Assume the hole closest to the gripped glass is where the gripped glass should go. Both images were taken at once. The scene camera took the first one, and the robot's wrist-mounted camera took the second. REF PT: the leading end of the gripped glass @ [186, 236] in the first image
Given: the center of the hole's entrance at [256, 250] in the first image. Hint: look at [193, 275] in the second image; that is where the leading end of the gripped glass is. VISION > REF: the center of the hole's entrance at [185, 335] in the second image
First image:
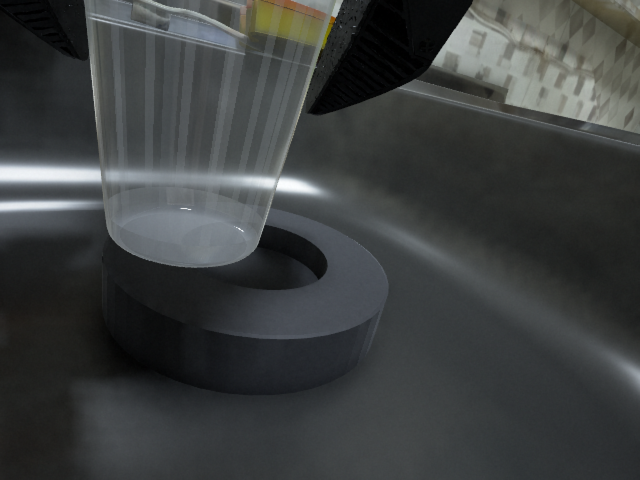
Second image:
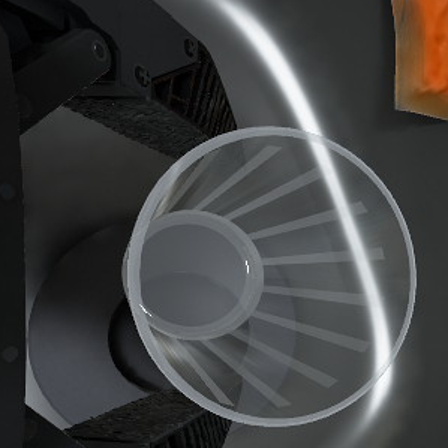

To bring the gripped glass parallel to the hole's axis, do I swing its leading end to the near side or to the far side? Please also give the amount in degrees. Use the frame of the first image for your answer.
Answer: 0°
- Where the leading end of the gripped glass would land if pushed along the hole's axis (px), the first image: [186, 238]
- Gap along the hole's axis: 0.7 mm
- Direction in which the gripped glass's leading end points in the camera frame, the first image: [-0.23, 0.90, 0.37]
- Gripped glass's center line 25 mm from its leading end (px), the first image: [192, 183]
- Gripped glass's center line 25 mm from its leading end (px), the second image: [207, 276]
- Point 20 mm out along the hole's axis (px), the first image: [263, 210]
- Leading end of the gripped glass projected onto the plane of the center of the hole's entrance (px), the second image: [193, 275]
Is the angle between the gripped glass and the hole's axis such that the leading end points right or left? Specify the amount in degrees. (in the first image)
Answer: 1° left
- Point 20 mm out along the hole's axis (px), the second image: [194, 339]
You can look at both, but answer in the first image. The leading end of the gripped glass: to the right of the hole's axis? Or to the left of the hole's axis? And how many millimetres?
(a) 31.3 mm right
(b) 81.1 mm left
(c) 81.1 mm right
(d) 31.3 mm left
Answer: d
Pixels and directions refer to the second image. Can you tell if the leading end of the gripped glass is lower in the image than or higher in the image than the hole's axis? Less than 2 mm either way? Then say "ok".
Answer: Higher
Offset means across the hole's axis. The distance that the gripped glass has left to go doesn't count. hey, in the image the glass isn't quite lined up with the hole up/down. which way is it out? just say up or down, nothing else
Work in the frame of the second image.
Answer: up
